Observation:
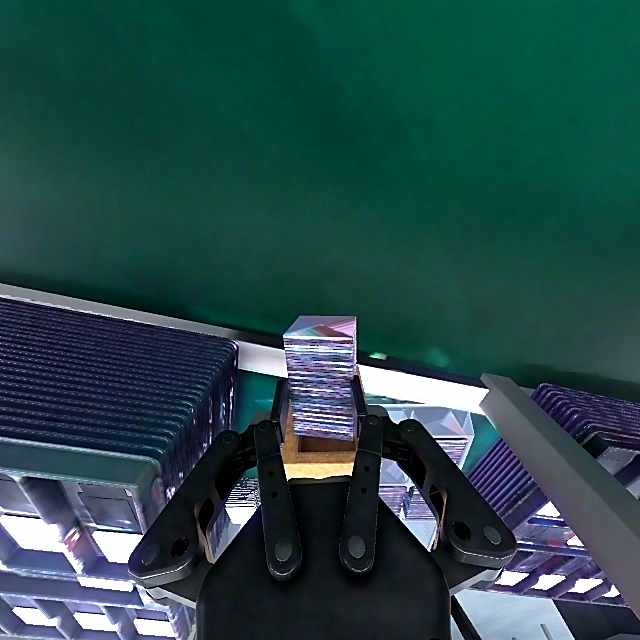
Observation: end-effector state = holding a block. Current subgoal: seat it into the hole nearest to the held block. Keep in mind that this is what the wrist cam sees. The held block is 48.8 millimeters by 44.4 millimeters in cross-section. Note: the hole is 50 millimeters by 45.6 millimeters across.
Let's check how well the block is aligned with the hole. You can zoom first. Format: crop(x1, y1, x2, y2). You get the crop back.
crop(210, 290, 440, 520)
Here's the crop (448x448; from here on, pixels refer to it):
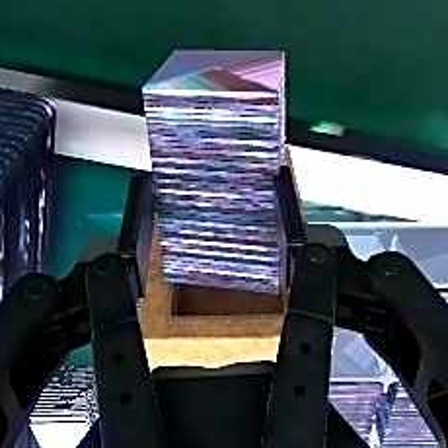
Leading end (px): (228, 248)
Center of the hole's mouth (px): (229, 267)
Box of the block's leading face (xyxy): [163, 212, 285, 294]
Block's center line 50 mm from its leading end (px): (223, 153)
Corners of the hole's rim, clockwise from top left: (178, 230), (277, 227), (291, 314), (170, 316)
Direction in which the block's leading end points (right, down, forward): [0.05, 0.94, 0.33]
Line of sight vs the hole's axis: 39°
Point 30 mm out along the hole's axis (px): (227, 219)
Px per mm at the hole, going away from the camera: 1.9
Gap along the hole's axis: 7.0 mm
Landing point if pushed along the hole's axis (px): (229, 259)
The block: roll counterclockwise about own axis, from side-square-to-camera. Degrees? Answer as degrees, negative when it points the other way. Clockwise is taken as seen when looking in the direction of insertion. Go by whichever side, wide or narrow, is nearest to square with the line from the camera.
-12
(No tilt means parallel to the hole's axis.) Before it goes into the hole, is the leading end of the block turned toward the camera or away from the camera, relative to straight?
toward
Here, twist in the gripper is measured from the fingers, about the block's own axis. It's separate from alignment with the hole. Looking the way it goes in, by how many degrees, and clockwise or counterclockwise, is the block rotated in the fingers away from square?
It's rotated 12° clockwise away from square.
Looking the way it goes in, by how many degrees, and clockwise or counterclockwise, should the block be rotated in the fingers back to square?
It should be rotated 12° counterclockwise back to square.
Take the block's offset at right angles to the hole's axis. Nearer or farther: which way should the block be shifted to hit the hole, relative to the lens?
Nearer
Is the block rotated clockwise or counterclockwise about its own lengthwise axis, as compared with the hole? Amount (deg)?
Clockwise, 11°
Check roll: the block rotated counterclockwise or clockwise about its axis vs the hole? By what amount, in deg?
Clockwise, 11°
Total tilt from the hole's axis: 7°
